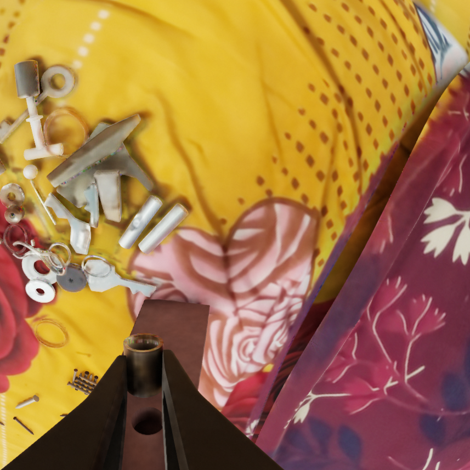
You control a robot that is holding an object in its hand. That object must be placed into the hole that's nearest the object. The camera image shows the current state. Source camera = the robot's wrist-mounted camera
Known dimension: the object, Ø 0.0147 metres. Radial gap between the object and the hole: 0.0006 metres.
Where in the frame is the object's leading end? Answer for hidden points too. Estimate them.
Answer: (144, 386)
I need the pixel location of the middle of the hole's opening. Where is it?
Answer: (148, 420)
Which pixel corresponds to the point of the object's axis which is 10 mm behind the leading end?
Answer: (144, 365)
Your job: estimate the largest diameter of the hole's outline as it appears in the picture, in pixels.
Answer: 34 px
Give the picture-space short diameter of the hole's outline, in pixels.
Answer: 28 px
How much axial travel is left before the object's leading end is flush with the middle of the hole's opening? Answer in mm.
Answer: 30.2 mm
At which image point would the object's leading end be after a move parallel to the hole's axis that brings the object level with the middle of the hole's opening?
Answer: (147, 425)
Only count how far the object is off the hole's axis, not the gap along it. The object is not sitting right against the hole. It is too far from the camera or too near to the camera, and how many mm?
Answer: Too near to the camera, by 2.6 mm.
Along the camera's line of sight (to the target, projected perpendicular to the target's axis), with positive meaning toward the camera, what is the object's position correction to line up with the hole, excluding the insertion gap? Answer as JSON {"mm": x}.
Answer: {"mm": -2.6}
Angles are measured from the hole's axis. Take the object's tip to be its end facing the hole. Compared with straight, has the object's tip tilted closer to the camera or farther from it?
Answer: Closer to the camera.
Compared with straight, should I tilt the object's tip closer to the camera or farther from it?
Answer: Farther from the camera.
